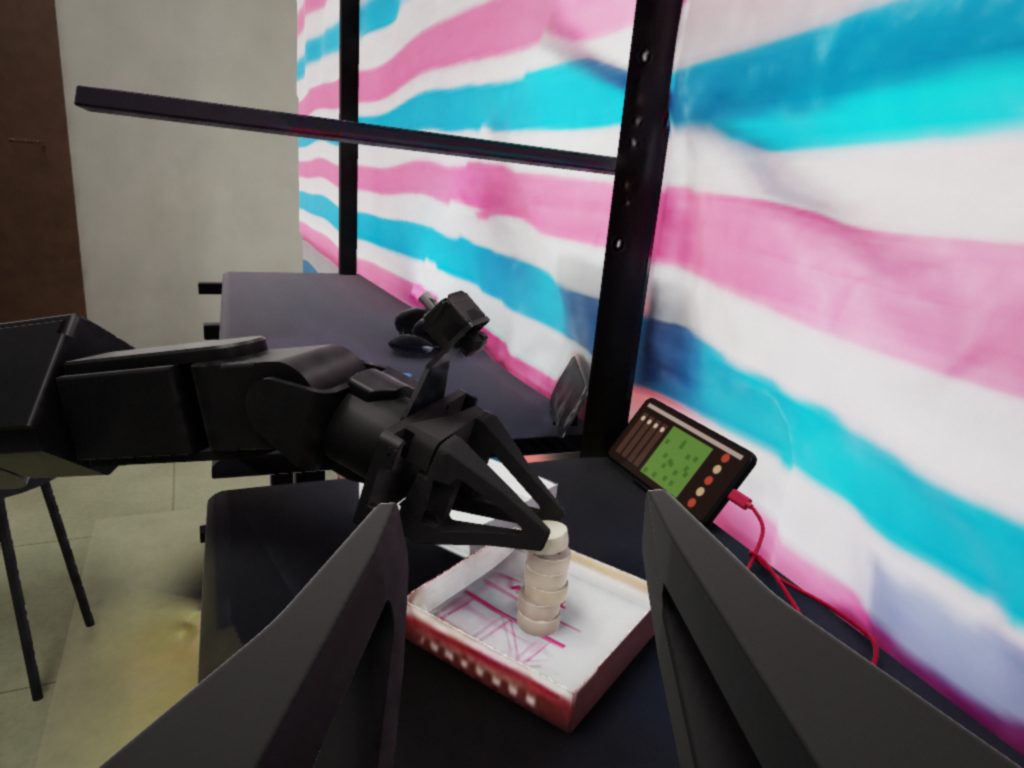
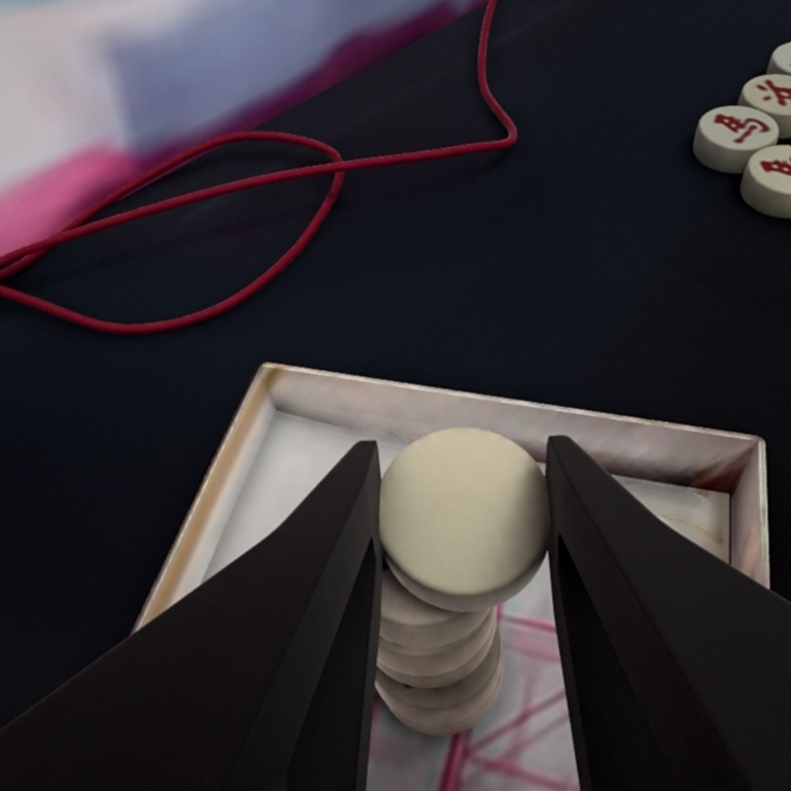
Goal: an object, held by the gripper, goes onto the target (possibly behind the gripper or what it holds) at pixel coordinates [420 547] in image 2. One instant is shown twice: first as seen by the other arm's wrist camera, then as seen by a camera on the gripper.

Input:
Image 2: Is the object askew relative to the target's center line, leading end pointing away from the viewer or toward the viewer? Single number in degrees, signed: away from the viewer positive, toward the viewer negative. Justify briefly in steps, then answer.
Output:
If it were straight, the object would be seen about 29° from end-on
It's seen about 19° from end-on
Its top leans 29 - 19 = 10° toward the viewer, so its leading end points away from the viewer
Final answer: 10

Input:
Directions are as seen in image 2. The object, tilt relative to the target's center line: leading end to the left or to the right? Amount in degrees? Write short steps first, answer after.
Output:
Leading end at (463, 529)
10 mm back along its center line: (463, 506)
If it were straight, that would be at (463, 496)
The difference has a component of 0.7 px to the left
At about 6.78 px/mm, that's 0.7 / 6.78 = 0.1 mm
Its top leans asin(0.1 / 10) = 1° that way, so its leading end points to the right
Final answer: right, 1 degree
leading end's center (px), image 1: (546, 545)
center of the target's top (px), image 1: (549, 548)
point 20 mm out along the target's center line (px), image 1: (552, 519)
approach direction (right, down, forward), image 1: [-0.08, 0.96, 0.28]
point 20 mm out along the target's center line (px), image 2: (412, 482)
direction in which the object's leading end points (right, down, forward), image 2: [0.08, 0.48, 0.87]
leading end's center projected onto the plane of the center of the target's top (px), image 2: (464, 547)
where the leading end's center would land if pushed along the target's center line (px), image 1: (545, 554)
